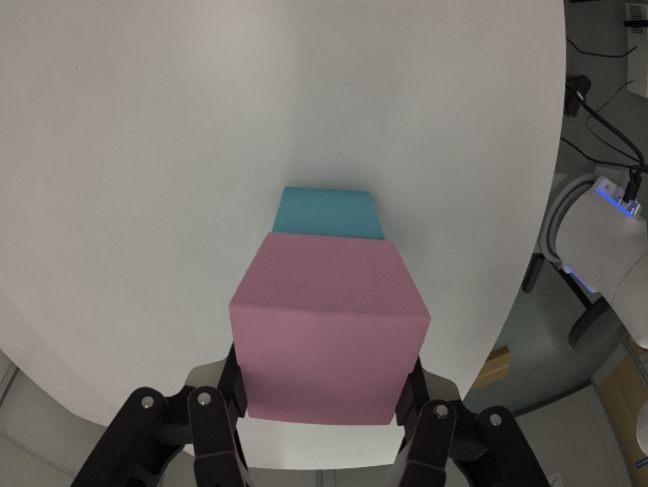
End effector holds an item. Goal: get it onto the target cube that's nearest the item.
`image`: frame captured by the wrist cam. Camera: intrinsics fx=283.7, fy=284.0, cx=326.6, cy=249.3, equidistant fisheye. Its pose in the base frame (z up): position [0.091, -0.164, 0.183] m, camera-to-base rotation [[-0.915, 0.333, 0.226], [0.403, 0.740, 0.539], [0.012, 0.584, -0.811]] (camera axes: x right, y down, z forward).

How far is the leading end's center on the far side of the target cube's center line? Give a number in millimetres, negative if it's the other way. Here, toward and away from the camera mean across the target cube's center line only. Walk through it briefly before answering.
Leading end at [326, 290], target cube at [324, 279]
Gap along the axis ≈ 15.6 mm
Pushed straight on, it lands at [326, 270]
Its miss has a component of 8.5 px closer to the camera
Scale that way ≈ 1.33 px/mm
Offset = 8.5 / 1.33 = 6.4 mm
Answer: -6.4
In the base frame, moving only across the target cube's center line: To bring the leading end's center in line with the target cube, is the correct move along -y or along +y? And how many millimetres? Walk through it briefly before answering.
Move right ≈ -0.8 mm, along [-0.92, 0.40, 0.00]
Move farther from the camera ≈ 6.4 mm, along [0.40, 0.92, 0.00]
y: -0.8 × 0.4 + 6.4 × 0.92 = 5.6 mm
Answer: +y, 5.6 mm
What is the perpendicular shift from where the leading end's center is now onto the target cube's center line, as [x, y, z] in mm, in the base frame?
[3.3, 5.5, 0.0]
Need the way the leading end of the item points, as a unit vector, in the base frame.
[0.06, 0.20, -0.98]
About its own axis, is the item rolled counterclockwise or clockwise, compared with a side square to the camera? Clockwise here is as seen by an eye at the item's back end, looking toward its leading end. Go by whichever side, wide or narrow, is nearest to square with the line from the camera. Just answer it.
clockwise
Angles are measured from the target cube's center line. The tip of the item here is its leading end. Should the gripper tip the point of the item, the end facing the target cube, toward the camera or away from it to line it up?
Toward the camera
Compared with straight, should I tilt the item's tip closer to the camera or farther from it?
Closer to the camera.
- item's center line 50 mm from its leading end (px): [324, 360]
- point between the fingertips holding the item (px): [325, 330]
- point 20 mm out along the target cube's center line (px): [325, 304]
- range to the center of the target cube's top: 16.3 cm
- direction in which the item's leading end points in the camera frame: [0.01, -0.41, 0.91]
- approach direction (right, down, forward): [-0.01, -0.58, 0.81]
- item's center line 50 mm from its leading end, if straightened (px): [327, 376]
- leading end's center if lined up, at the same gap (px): [325, 298]
